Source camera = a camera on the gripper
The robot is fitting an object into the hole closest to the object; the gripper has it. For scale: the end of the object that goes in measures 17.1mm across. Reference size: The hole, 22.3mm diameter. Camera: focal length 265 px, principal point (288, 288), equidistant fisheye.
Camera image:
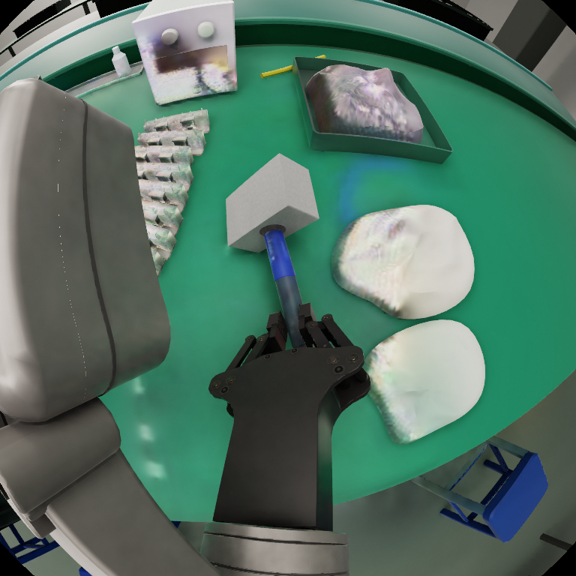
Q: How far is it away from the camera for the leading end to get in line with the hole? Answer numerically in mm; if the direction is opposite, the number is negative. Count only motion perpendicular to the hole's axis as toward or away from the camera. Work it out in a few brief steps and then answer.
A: Leading end at (273, 233), hole at (272, 230)
Gap along the axis ≈ 1.2 mm
Pushed straight in, it lands at (273, 232)
Its miss has a component of 1.6 px further from the camera
Scale that way ≈ 0.53 px/mm
Offset = 1.6 / 0.53 = 3.0 mm
So: -3.0
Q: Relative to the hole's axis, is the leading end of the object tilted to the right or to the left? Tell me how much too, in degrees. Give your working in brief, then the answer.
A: Leading end at (273, 233)
50 mm back along its center line: (287, 288)
If it were straight, that would be at (280, 290)
The difference has a component of 7.5 px to the right
At about 1.27 px/mm, that's 7.5 / 1.27 = 5.9 mm
Its back end leans asin(5.9 / 50) = 7° that way, so its leading end points to the left
So: 7 deg left
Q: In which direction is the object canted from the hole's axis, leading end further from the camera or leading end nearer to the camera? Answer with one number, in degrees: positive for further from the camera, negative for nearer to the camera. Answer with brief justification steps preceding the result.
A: If it were straight, the object would be seen about 63° from end-on
It's seen about 62° from end-on
Its back end leans 63 - 62 = 1° nearer to the camera, so its leading end points further from the camera
So: 1
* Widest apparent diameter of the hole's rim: 26 px
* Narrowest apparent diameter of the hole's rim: 12 px
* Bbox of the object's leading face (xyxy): [263, 228, 282, 238]
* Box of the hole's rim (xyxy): [259, 224, 285, 236]
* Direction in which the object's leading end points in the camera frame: [-0.25, -0.93, 0.27]
